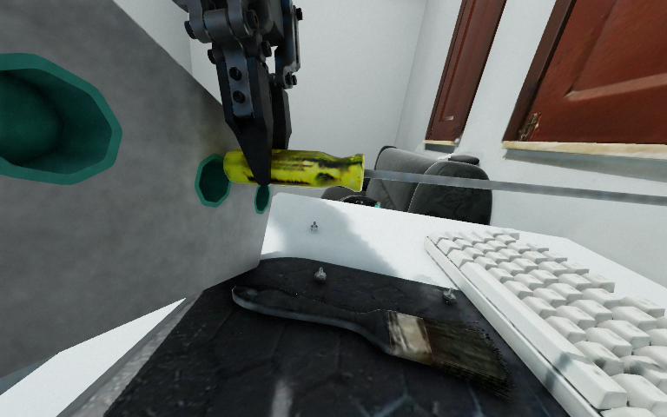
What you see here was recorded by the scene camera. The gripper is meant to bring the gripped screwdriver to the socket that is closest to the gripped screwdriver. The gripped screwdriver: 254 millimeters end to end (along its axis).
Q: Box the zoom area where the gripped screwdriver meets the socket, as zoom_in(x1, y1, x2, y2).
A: zoom_in(170, 40, 390, 260)
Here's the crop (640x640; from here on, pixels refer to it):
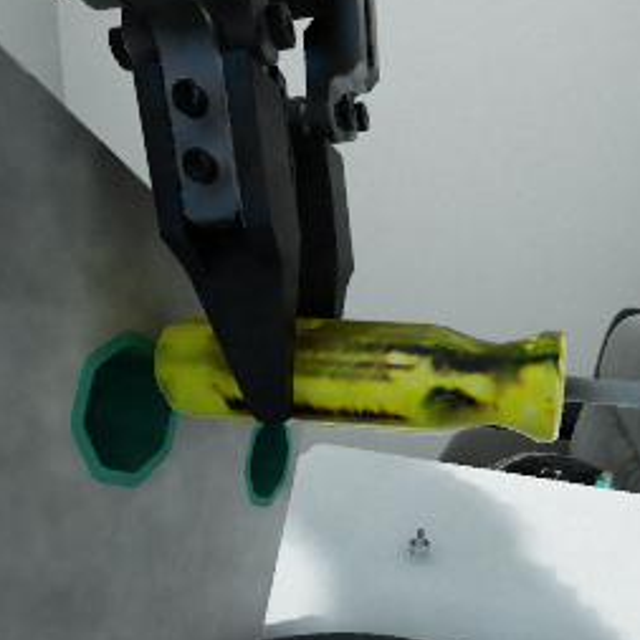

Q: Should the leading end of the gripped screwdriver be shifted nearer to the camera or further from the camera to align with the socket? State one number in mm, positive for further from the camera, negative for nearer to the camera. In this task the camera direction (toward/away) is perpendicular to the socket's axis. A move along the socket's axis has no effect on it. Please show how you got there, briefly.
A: Leading end at [175, 365], socket at [132, 411]
Gap along the axis ≈ 2.7 mm
Pushed straight in, it lands at [163, 363]
Its miss has a component of 25.4 px further from the camera
Scale that way ≈ 3.05 px/mm
Offset = 25.4 / 3.05 = 8.3 mm
Answer: -8.3

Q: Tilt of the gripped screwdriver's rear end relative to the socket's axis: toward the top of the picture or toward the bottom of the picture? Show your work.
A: Leading end at [175, 365]
50 mm back along its center line: [394, 381]
If it were straight, that would be at [393, 400]
The difference has a component of 18.3 px toward the top of the picture
At about 4.73 px/mm, that's 18.3 / 4.73 = 3.9 mm
Its rear end leans asin(3.9 / 50) = 4° that way, so its leading end points toward the bottom of the picture
Answer: Up

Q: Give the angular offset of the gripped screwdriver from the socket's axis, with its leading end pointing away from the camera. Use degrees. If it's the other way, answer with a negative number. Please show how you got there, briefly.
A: If it were straight, the gripped screwdriver would be seen about 57° from end-on
It's seen about 56° from end-on
Its rear end leans 57 - 56 = 1° nearer to the camera, so its leading end points further from the camera
Answer: 1
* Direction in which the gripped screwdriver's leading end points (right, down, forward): [-0.99, -0.09, 0.11]
